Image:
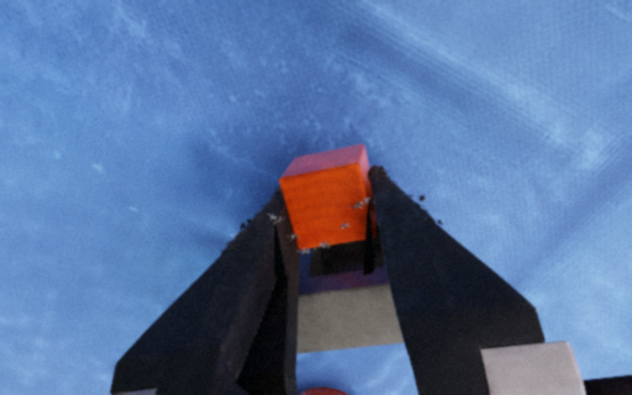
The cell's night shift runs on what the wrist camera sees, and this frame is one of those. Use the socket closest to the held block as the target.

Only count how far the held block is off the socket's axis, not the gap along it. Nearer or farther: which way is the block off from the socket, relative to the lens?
Nearer
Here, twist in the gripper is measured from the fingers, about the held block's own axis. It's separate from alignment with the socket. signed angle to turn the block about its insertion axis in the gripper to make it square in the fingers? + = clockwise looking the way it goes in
-3.0°
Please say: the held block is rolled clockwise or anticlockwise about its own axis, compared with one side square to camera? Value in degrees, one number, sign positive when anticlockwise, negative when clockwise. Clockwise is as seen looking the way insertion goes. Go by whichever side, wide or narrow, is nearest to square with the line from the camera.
-11.8
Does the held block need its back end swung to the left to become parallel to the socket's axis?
Yes
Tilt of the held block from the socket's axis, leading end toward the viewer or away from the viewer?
Toward
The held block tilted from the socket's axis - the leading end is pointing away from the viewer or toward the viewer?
Toward
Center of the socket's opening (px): (347, 247)
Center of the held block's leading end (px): (340, 229)
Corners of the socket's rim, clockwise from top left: (315, 231), (383, 220), (384, 266), (308, 277)
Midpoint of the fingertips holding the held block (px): (332, 195)
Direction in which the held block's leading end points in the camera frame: [0.24, 0.92, 0.30]
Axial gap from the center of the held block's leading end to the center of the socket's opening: 13.7 mm
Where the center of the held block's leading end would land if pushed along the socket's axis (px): (349, 259)
